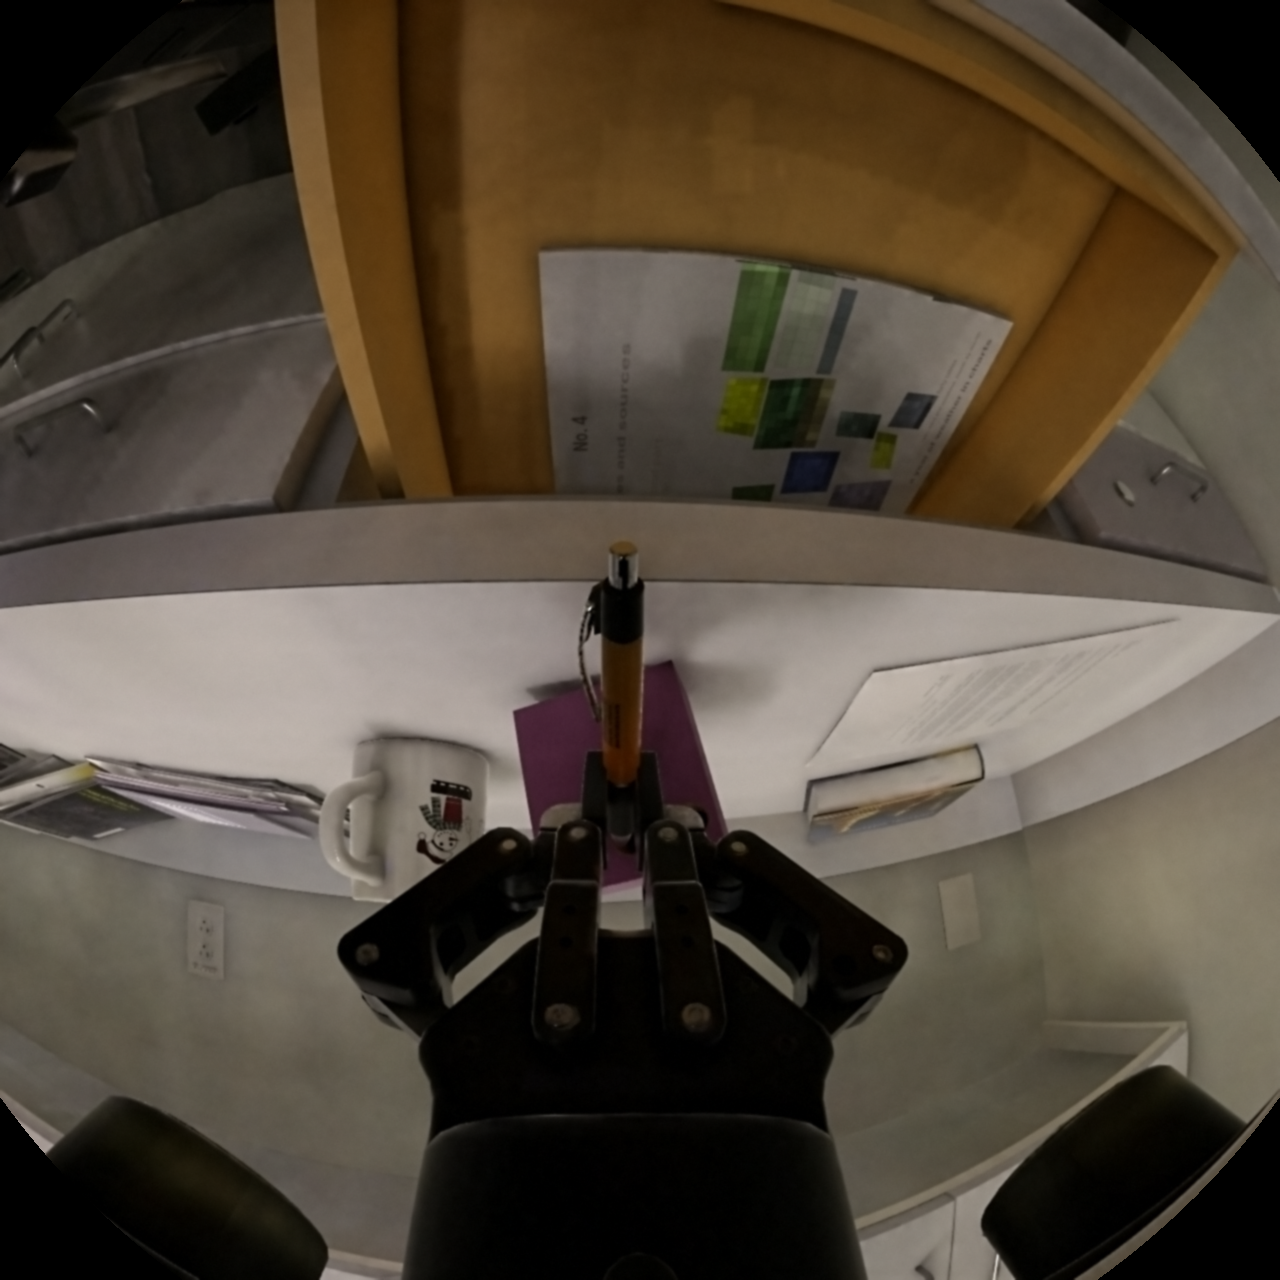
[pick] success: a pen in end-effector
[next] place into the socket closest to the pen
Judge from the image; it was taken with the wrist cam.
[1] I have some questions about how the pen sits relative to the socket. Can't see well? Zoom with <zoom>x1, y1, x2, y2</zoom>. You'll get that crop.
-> <zoom>560, 790, 660, 890</zoom>
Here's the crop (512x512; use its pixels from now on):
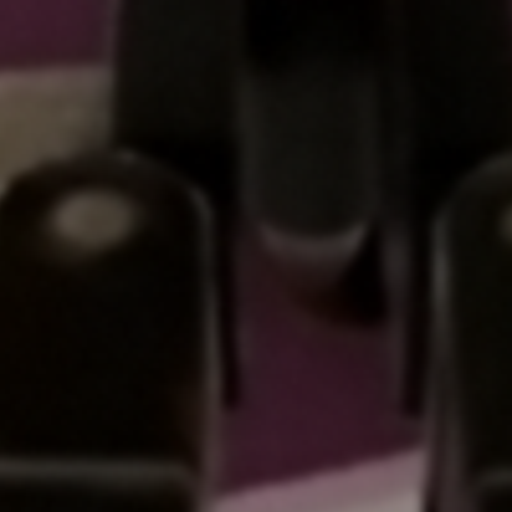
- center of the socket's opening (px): (354, 242)
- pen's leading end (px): (313, 273)
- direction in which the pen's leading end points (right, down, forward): [-0.03, 0.75, 0.66]
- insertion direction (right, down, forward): [0.23, 0.44, 0.87]
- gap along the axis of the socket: 4.1 mm
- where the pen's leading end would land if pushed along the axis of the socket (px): (326, 277)
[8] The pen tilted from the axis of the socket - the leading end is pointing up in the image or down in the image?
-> down
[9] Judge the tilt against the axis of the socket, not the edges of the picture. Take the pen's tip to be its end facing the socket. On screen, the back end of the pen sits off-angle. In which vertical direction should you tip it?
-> Down
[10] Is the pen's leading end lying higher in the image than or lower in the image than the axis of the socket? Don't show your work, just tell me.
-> lower
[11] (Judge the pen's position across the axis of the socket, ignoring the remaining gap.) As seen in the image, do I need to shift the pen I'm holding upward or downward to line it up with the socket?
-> upward
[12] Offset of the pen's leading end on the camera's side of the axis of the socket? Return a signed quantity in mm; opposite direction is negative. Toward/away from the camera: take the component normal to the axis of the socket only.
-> -1.2
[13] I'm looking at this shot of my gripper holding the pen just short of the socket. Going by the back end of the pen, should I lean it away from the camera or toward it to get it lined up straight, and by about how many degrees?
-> Away from the camera, 6.2°
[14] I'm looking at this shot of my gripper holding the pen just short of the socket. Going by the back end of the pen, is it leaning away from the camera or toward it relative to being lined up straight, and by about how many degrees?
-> Toward the camera, 6.2°
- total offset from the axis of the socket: 3.7 mm
